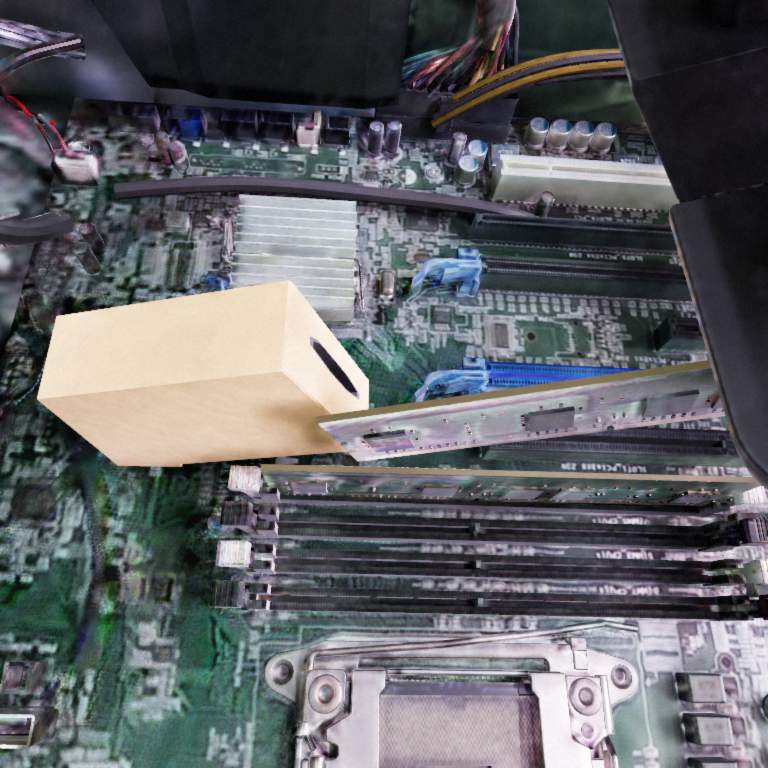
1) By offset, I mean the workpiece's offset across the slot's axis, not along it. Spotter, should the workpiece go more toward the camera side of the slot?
No

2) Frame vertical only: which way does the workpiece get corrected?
Toward the top

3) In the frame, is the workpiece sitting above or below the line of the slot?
Below

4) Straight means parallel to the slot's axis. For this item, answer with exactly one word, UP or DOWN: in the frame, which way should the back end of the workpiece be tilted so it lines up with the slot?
DOWN

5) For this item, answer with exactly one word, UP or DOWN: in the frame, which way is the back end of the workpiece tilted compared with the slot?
UP

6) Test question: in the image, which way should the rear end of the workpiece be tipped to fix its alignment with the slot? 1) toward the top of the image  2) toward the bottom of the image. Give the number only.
2

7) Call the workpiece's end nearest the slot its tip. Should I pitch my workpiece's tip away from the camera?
Yes.

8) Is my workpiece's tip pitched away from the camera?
No.

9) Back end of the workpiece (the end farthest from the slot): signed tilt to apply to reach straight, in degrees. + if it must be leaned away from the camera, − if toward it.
-3°
